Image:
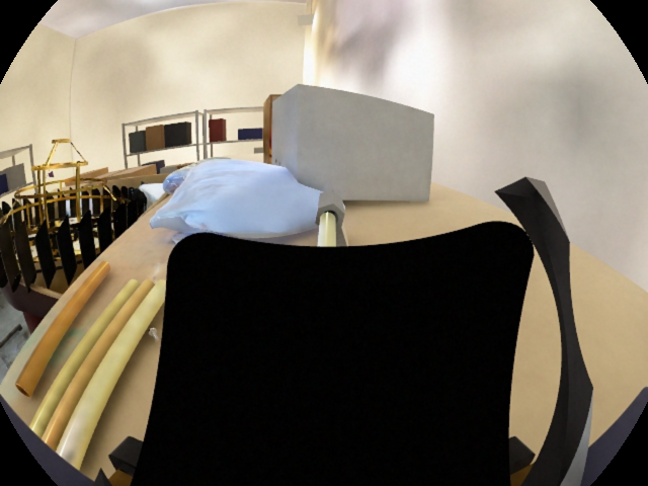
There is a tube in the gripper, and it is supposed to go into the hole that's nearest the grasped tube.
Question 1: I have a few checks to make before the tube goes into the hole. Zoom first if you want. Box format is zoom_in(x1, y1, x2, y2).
zoom_in(280, 160, 390, 270)
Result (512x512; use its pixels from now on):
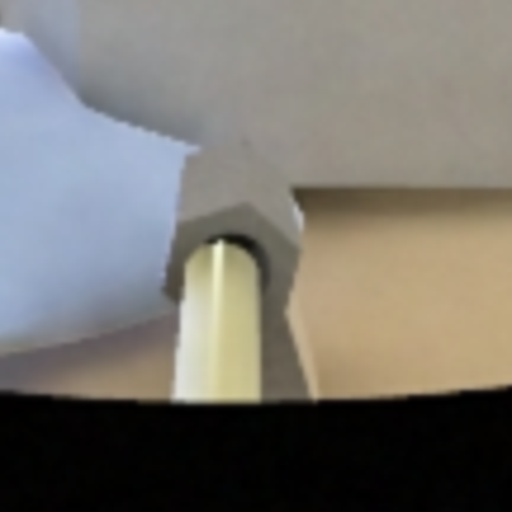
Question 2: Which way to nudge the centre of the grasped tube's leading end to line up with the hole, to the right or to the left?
Right
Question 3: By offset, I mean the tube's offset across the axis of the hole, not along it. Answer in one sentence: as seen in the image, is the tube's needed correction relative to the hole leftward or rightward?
Its needed correction is rightward.
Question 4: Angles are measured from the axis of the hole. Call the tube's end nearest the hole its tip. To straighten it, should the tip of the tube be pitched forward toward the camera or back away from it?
The tip should be pitched back away from the camera.
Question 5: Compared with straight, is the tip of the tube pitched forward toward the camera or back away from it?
The tip is pitched forward toward the camera.
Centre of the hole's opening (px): (231, 271)
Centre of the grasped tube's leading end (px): (221, 275)
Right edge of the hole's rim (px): (271, 271)
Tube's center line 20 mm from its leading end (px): (219, 333)
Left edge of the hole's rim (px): (190, 271)
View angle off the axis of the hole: 18.8°
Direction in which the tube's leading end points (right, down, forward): [0.03, -0.55, 0.83]
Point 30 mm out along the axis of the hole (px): (231, 333)
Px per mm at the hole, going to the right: 5.6
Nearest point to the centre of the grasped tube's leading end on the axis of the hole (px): (231, 275)
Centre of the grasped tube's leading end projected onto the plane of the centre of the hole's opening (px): (221, 271)
